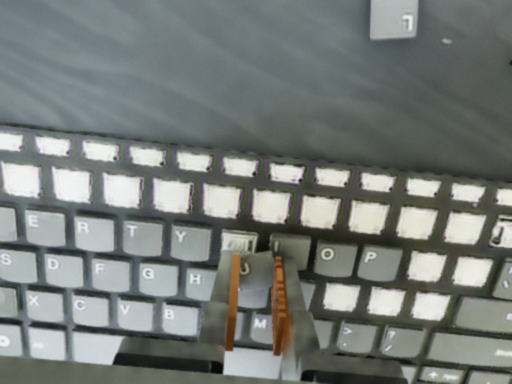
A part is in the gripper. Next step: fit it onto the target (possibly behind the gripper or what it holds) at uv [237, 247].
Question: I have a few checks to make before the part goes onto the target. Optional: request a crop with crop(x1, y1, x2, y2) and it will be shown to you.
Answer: crop(210, 210, 320, 320)
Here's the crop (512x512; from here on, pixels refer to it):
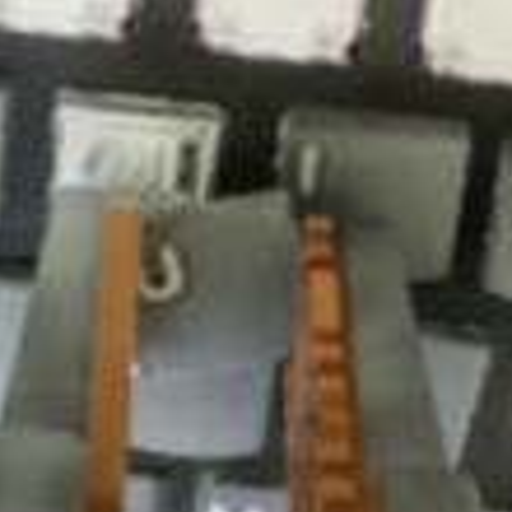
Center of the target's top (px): [129, 172]
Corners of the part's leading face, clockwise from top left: [103, 219], [287, 187], [321, 343], [142, 373]
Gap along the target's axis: 7.8 mm
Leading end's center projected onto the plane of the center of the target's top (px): [214, 231]
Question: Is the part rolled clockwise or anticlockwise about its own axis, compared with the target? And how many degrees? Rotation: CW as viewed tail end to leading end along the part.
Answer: Anticlockwise, 18°
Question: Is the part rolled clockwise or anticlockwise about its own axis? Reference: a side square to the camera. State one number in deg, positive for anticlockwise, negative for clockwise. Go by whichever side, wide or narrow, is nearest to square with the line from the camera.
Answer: 12
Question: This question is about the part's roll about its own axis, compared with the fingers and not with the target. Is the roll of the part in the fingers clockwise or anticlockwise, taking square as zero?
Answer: Anticlockwise
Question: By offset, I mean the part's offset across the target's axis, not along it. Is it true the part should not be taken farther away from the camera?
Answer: Yes
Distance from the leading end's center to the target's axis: 9.3 mm
